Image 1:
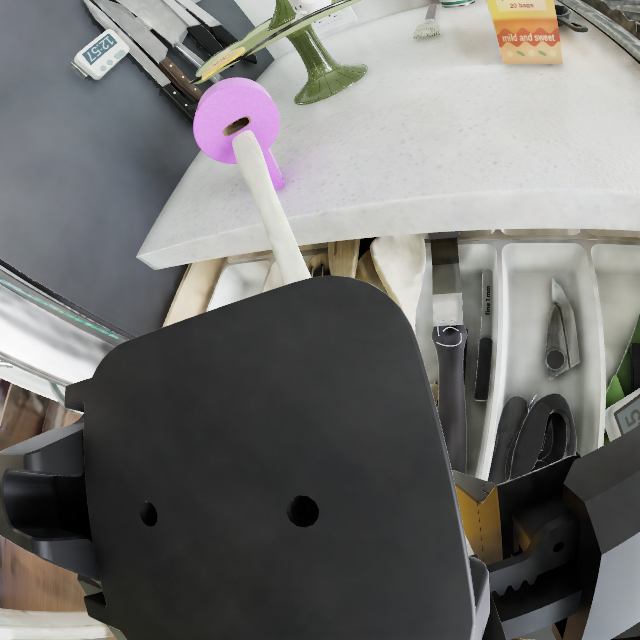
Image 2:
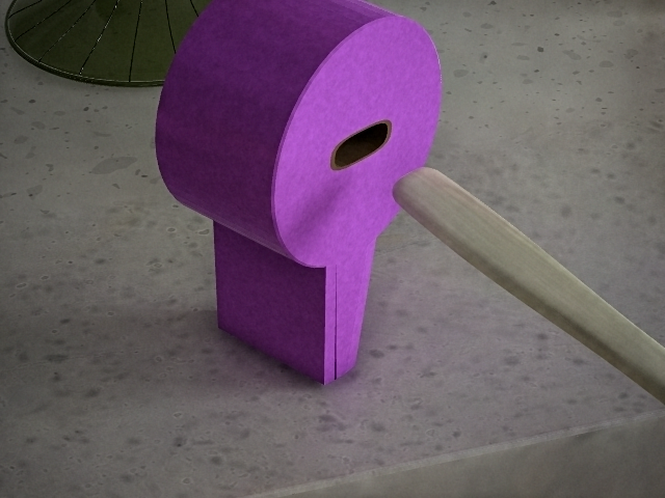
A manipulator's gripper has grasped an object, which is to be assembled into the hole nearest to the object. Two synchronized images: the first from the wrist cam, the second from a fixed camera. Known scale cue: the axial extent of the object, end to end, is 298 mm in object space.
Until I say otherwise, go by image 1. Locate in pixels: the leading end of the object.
(241, 134)
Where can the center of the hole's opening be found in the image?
(236, 126)
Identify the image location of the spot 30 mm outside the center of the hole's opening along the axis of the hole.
(238, 137)
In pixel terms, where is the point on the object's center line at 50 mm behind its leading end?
(254, 171)
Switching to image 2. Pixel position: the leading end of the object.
(406, 177)
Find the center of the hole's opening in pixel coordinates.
(361, 144)
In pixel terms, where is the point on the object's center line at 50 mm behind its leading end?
(547, 288)
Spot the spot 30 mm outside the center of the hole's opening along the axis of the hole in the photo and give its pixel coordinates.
(449, 184)
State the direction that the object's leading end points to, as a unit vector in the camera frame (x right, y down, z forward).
[-0.72, -0.59, 0.37]
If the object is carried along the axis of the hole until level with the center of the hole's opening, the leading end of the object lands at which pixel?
(362, 157)
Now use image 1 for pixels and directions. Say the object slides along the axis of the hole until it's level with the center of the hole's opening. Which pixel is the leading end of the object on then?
(240, 129)
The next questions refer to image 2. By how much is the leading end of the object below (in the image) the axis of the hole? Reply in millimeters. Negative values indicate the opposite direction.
3
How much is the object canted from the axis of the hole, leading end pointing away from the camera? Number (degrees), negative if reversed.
-8
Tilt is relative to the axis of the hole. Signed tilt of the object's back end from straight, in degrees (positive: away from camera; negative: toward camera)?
+8°
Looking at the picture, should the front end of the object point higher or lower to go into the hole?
lower
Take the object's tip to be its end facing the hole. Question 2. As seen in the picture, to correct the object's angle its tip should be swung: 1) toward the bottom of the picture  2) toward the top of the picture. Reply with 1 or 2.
1
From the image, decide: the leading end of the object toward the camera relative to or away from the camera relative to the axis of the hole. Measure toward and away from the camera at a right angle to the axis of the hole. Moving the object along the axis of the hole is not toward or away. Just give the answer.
away
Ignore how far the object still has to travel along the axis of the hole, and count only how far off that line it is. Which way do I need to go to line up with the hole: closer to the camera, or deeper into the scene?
Closer to the camera.
